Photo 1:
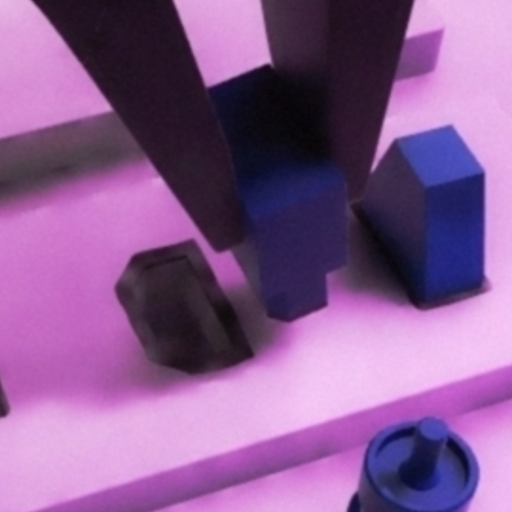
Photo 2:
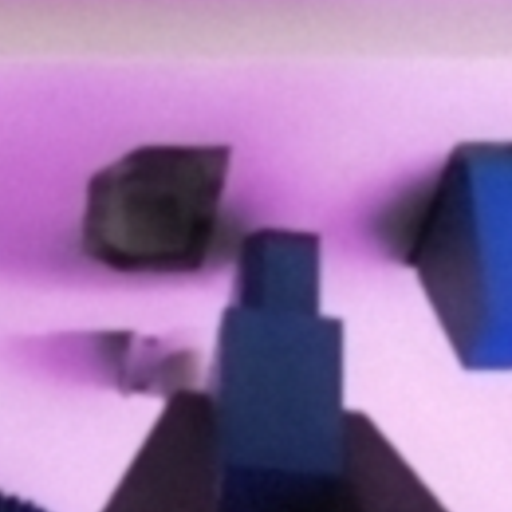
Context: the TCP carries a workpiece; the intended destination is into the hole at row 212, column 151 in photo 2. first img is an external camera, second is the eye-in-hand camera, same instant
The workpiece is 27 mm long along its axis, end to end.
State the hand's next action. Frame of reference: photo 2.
Swing the workpiece's rear end 10° to the right, pivoting on its leading end. Shift the workpiece 11.8 mm to the left and 5.6 mm toward the viewer. Then slide it straight in.
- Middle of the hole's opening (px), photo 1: (178, 308)
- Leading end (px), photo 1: (275, 272)
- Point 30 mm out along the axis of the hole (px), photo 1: (182, 144)
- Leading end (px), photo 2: (272, 270)
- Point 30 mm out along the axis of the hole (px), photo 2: (181, 479)
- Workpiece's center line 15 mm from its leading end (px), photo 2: (267, 401)
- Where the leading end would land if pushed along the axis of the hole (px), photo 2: (264, 226)
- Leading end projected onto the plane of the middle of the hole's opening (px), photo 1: (271, 299)
